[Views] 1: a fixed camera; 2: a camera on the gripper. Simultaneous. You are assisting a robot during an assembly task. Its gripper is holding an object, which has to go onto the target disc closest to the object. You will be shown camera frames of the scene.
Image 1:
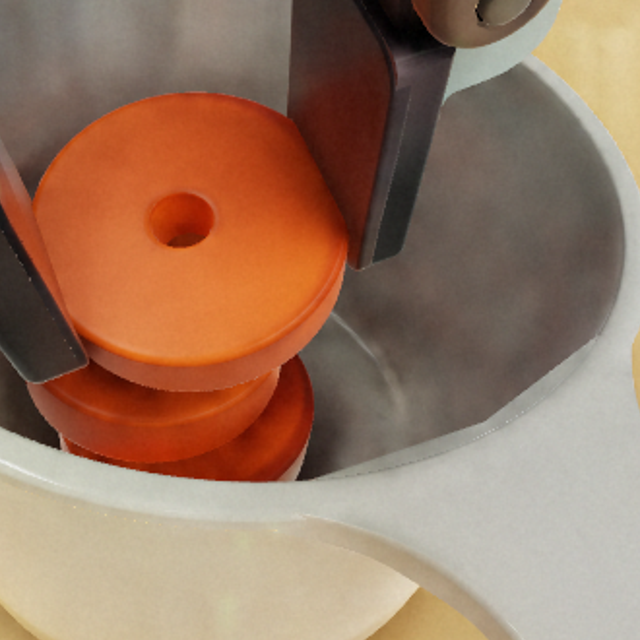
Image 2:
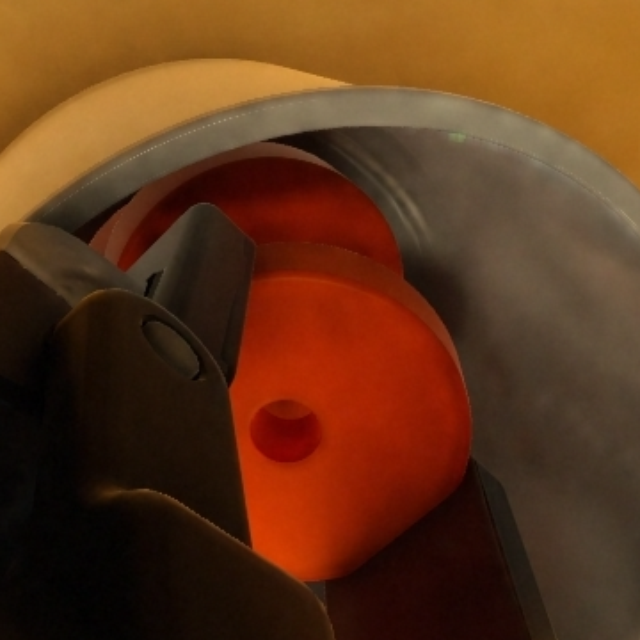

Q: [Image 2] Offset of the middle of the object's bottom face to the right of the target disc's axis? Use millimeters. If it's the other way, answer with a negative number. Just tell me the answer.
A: +0.4
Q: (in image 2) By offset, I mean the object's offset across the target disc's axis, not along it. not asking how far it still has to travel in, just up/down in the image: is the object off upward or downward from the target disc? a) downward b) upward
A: a
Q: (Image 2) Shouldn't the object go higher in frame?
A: Yes
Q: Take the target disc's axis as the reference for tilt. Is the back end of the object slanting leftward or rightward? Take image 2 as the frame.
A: It slants leftward.
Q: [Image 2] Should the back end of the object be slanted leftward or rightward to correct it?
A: It should be slanted rightward.
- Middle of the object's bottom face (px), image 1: (198, 256)
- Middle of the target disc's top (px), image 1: (156, 310)
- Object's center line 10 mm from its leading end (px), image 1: (191, 215)
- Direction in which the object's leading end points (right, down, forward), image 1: [-0.06, 0.41, 0.91]
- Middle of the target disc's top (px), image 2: (263, 307)
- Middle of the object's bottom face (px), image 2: (297, 395)
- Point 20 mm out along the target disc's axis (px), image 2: (312, 375)
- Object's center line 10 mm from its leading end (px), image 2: (295, 439)
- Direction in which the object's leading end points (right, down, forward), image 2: [0.02, -0.40, 0.91]
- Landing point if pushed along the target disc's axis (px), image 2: (267, 349)
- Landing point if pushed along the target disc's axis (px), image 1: (194, 322)
